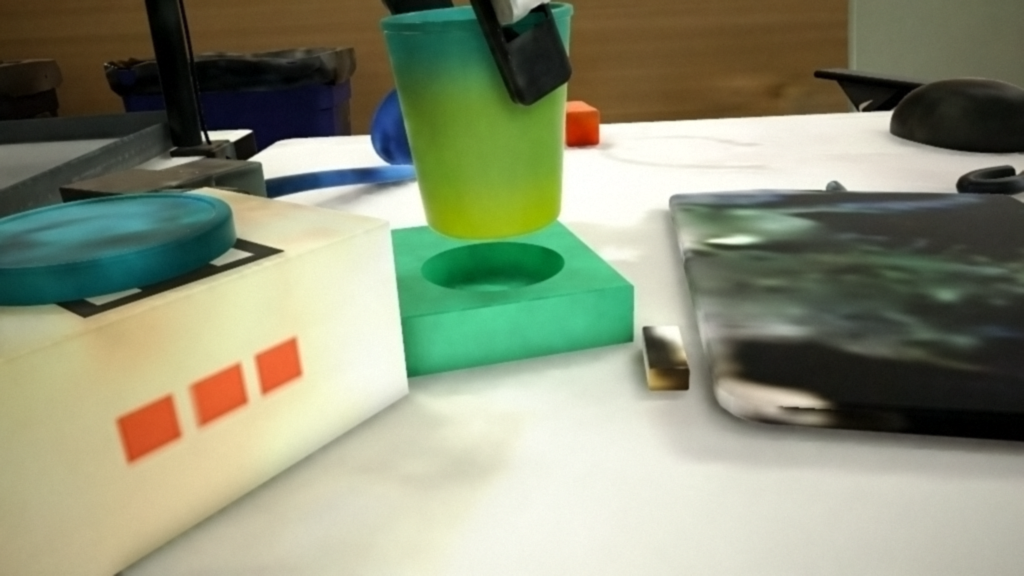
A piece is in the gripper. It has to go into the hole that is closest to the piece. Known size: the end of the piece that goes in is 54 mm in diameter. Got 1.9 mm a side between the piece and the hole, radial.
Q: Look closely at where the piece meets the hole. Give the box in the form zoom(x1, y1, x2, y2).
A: zoom(240, 10, 660, 430)
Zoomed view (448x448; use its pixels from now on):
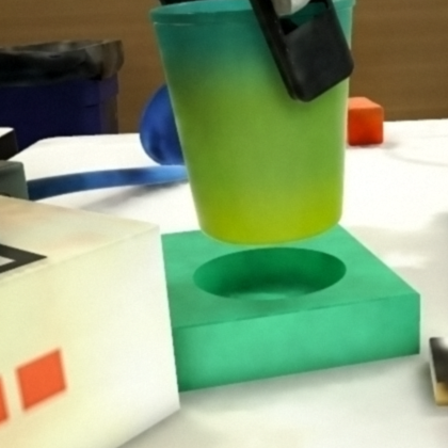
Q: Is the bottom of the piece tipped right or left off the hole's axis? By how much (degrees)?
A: Right, 1.4°
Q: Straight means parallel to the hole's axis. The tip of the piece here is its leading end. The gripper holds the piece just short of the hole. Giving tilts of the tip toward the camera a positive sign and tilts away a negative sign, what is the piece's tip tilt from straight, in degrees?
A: -2.3°
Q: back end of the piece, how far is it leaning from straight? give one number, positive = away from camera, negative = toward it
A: -2.3°
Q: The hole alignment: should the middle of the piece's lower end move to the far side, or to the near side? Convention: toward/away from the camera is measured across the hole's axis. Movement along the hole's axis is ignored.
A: Far side
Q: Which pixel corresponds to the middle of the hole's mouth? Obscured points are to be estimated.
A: [269, 271]
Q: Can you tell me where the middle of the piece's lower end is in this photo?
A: [270, 222]
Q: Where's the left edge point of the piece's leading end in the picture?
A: [200, 228]
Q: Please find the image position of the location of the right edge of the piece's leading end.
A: [341, 217]
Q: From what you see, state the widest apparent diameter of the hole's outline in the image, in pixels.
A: 154 px
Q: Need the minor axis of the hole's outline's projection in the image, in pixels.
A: 52 px
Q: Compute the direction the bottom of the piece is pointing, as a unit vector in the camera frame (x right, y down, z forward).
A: [0.07, 0.91, 0.40]
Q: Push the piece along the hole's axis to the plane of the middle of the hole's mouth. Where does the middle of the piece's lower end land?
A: [274, 277]
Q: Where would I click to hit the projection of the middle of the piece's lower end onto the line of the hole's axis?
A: [266, 217]
